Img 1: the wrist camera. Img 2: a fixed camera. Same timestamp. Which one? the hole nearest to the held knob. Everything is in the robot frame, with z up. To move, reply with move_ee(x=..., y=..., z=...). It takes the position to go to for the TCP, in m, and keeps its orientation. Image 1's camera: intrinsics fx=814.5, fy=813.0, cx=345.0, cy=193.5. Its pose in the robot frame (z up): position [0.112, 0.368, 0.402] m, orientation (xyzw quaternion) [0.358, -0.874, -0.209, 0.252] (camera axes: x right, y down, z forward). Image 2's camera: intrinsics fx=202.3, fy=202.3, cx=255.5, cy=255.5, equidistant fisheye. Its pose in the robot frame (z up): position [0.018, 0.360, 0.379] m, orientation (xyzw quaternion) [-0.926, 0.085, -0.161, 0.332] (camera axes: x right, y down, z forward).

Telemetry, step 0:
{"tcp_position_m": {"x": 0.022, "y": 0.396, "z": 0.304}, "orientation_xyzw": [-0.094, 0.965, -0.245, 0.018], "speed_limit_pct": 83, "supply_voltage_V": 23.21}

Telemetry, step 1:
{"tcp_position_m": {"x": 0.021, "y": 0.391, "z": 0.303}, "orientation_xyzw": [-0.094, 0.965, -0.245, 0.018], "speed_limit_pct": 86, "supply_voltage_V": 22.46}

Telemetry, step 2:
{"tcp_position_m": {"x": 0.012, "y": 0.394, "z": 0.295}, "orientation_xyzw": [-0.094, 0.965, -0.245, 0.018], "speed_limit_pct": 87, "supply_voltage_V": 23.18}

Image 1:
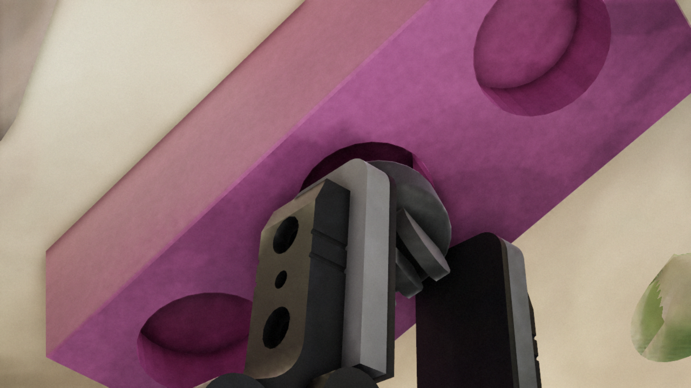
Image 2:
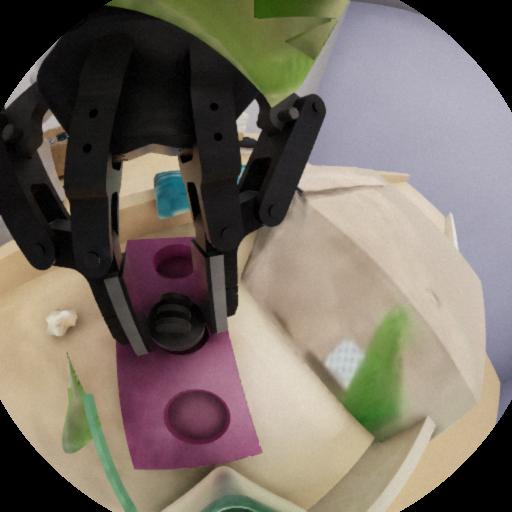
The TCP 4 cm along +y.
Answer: move_ee(x=0.012, y=0.434, z=0.295)
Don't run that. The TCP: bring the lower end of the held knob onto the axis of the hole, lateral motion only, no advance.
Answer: move_ee(x=0.014, y=0.393, z=0.295)
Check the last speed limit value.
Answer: 87%
